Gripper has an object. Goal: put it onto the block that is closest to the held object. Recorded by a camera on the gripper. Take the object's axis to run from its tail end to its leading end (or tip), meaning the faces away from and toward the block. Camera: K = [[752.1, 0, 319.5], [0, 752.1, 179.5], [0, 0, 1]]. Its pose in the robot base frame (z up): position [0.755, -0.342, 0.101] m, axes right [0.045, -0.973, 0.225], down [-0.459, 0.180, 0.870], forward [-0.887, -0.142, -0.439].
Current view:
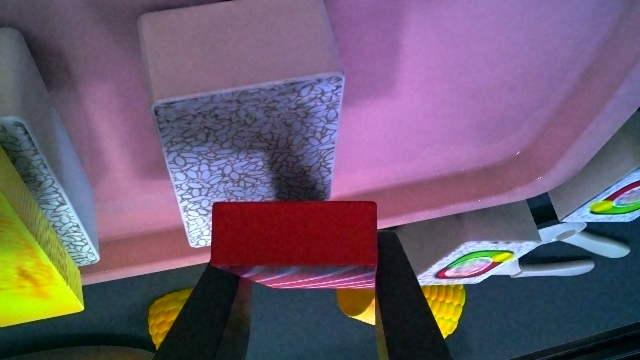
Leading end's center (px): (311, 230)
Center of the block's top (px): (255, 175)
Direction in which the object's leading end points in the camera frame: [0.01, -0.98, 0.18]
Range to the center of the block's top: 16.8 cm
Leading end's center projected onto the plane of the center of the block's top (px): (289, 142)

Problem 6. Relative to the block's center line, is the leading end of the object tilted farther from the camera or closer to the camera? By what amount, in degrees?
Closer, 16 deg

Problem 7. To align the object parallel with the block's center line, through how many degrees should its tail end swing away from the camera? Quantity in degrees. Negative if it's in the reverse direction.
-16

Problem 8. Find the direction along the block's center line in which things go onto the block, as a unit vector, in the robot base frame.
[0.00, 0.00, -1.00]

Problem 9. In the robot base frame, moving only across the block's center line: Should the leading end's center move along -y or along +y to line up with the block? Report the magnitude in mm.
+y, 7.6 mm

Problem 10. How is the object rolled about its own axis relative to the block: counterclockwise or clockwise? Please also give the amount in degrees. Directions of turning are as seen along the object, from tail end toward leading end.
Counterclockwise, 8 deg

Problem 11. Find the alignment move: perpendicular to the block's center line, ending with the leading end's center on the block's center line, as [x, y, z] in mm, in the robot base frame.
[-12.1, 7.6, 0.0]

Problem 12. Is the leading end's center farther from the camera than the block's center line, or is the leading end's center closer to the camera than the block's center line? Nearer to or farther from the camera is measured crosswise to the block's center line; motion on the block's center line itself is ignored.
Closer

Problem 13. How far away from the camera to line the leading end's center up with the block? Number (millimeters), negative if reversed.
11.3

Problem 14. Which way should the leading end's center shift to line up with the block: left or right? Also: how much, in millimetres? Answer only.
Left, 8.8 mm

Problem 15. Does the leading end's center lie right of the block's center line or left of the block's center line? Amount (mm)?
Right, 8.8 mm
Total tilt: 21 deg
